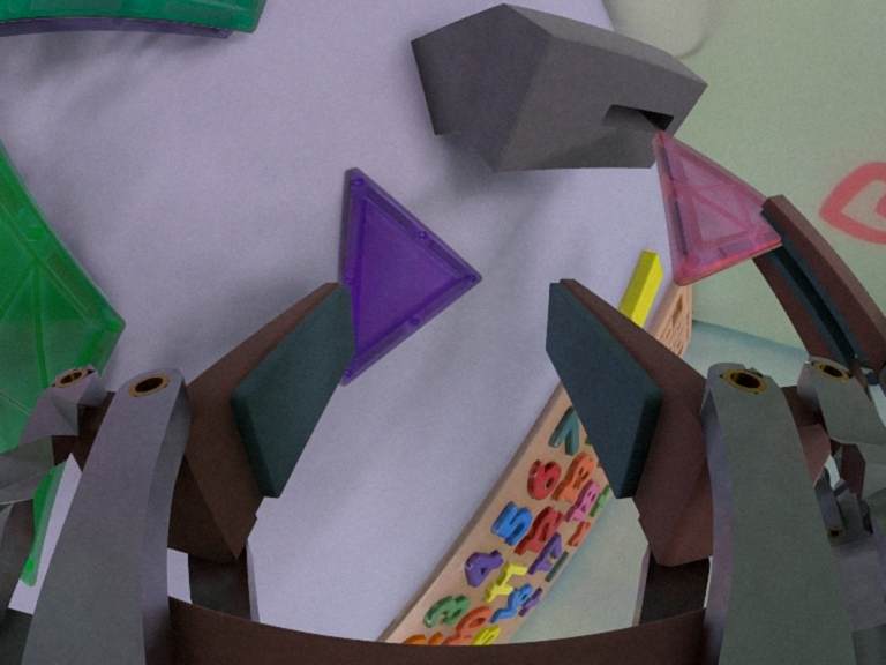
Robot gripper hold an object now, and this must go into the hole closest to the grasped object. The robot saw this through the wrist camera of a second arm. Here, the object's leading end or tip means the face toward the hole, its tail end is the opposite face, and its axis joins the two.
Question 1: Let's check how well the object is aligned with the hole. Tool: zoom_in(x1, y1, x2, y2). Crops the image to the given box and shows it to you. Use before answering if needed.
zoom_in(490, 70, 790, 370)
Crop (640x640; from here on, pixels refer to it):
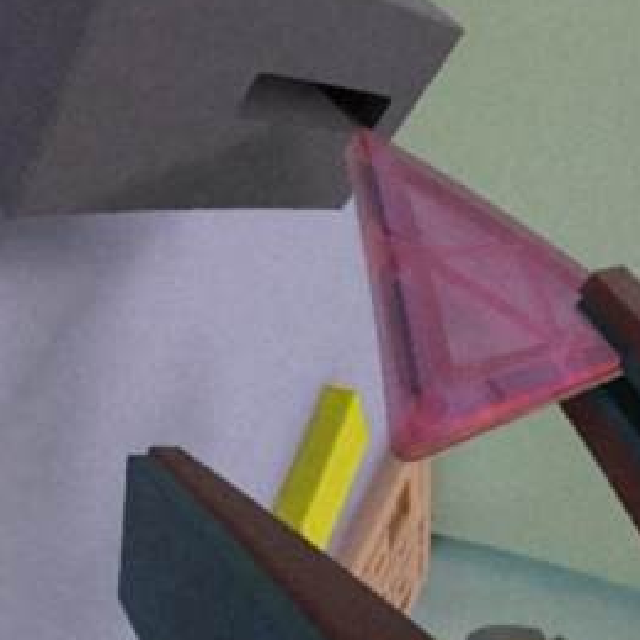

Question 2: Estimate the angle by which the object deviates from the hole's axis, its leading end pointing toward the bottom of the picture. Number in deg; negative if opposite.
3

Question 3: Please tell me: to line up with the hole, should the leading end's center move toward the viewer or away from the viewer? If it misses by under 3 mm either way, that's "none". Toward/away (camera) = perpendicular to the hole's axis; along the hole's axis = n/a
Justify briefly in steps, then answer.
Leading end at (353, 140), hole at (320, 106)
Gap along the axis ≈ 9.9 mm
Pushed straight in, it lands at (314, 102)
Its miss has a component of 6.8 px toward the viewer
Scale that way ≈ 3.03 px/mm
Offset = 6.8 / 3.03 = 2.2 mm
Answer: none

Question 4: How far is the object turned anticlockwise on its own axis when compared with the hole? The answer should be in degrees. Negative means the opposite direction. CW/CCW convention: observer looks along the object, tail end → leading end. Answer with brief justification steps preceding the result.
Across its leading end, its midline runs from (345, 154) to (361, 125)
Matched to the hole, that would run from (345, 154) to (362, 125)
So it's rolled about 1° anticlockwise
Answer: 1

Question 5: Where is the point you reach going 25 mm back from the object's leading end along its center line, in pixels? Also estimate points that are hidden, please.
(461, 243)

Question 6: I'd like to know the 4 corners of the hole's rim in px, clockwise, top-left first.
(258, 71), (394, 98), (369, 135), (231, 118)

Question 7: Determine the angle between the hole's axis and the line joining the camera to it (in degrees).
60

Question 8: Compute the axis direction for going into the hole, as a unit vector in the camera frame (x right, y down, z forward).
[-0.41, -0.84, 0.37]

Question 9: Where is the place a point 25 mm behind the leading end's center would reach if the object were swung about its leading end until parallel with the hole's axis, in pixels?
(456, 250)

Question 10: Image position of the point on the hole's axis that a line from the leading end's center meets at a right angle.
(358, 143)

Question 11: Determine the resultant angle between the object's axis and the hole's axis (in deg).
4
